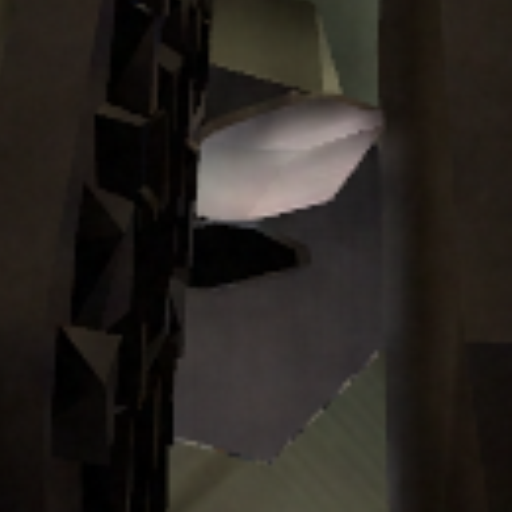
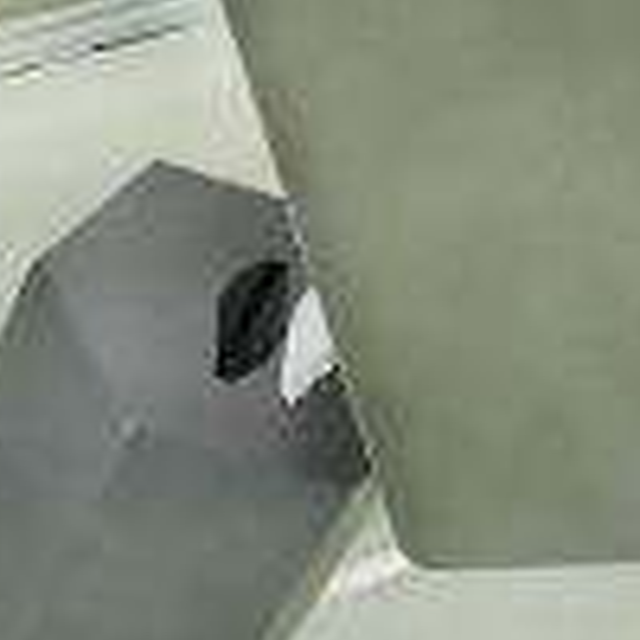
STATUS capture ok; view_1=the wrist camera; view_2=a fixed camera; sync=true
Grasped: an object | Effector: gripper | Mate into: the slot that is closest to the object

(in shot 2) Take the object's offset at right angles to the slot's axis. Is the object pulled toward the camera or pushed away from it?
pulled
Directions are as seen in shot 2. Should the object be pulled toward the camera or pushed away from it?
pushed
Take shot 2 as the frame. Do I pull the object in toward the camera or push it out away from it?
Push it out away from the camera, 1 mm.
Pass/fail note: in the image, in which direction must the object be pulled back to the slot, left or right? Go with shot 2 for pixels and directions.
Left
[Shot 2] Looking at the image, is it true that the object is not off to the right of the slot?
No
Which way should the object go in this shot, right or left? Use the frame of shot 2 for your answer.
It should go left.
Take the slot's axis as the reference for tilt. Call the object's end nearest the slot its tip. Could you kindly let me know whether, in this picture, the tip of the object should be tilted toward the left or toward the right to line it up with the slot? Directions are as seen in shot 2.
The tip should be tilted toward the right.
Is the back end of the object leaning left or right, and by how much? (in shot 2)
Right, 9.4°
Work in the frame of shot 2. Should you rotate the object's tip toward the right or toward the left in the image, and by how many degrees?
Toward the right, 9.4°
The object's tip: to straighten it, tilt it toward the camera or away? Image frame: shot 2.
Toward, by 4.7°.
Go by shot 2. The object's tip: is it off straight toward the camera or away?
Away, by 4.7°.
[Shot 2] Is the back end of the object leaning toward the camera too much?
Yes
